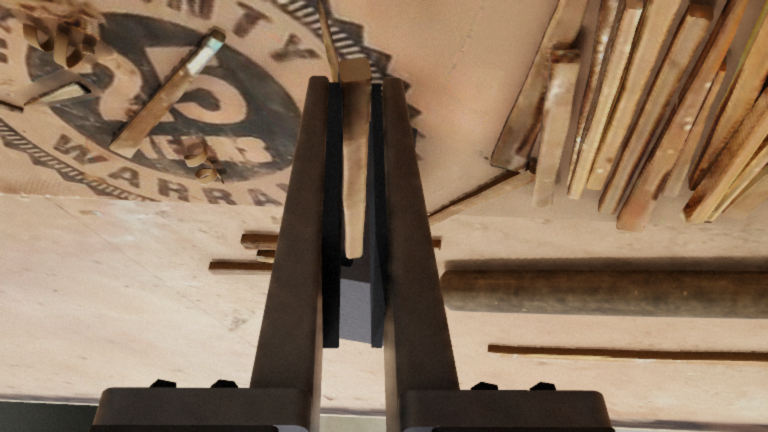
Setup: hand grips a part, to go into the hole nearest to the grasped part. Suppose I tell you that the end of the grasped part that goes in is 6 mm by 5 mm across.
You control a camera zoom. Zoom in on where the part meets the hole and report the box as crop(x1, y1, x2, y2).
crop(290, 200, 420, 330)
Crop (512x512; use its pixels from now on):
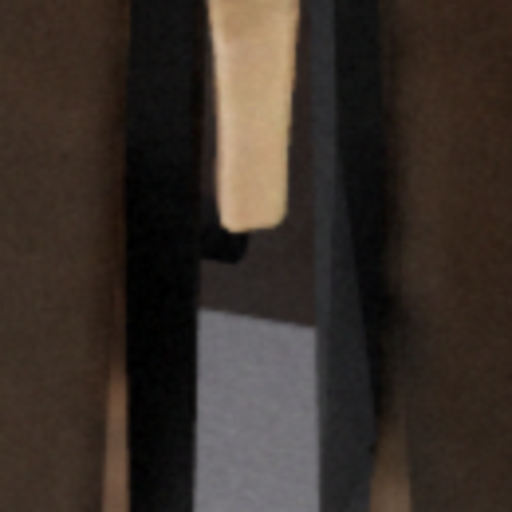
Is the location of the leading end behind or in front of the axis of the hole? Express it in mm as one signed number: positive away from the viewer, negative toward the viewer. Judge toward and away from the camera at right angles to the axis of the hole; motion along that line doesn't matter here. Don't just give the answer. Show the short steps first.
Leading end at (250, 202), hole at (210, 229)
Gap along the axis ≈ 20.7 mm
Pushed straight in, it lands at (252, 311)
Its miss has a component of 83.9 px toward the viewer
Scale that way ≈ 11.07 px/mm
Offset = 83.9 / 11.07 = 7.6 mm
Answer: -7.6
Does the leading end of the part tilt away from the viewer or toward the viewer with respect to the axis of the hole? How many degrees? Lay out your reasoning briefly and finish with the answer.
If it were straight, the part would be seen about 26° from end-on
It's seen about 25° from end-on
Its tail end leans 26 - 25 = 1° toward the viewer, so its leading end points away from the viewer
Answer: 1° away
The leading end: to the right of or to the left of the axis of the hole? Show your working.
Leading end at (250, 202), hole at (210, 229)
Gap along the axis ≈ 20.7 mm
Pushed straight in, it lands at (252, 311)
Its miss has a component of 39.5 px to the right
Scale that way ≈ 12.15 px/mm
Offset = 39.5 / 12.15 = 3.3 mm
Answer: Right
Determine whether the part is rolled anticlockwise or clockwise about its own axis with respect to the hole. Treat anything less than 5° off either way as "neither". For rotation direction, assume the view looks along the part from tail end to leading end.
Anticlockwise
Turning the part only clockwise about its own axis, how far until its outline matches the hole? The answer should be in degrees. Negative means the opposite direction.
20
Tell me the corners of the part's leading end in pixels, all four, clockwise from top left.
(214, 181), (277, 172), (286, 224), (222, 233)
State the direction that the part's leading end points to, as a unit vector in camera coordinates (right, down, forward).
[-0.03, 0.46, 0.89]
